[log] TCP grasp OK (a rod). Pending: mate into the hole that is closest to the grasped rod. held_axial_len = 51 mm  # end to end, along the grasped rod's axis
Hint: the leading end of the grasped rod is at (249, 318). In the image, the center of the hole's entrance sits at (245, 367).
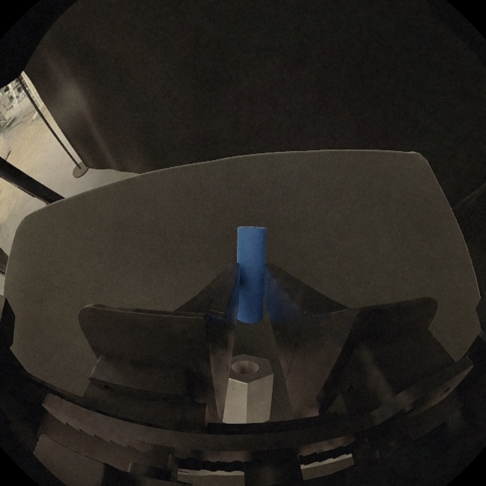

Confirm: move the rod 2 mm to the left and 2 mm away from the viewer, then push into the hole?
Not yet. Tilt the rod's back end 9.4 deg away from the viewer, pivoting on its leading end. Then make that move, and guide it straight in.
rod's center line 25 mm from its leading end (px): (251, 276)
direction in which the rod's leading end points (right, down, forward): [-0.02, 0.99, 0.15]
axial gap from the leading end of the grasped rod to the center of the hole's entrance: 33 mm
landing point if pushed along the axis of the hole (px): (248, 368)
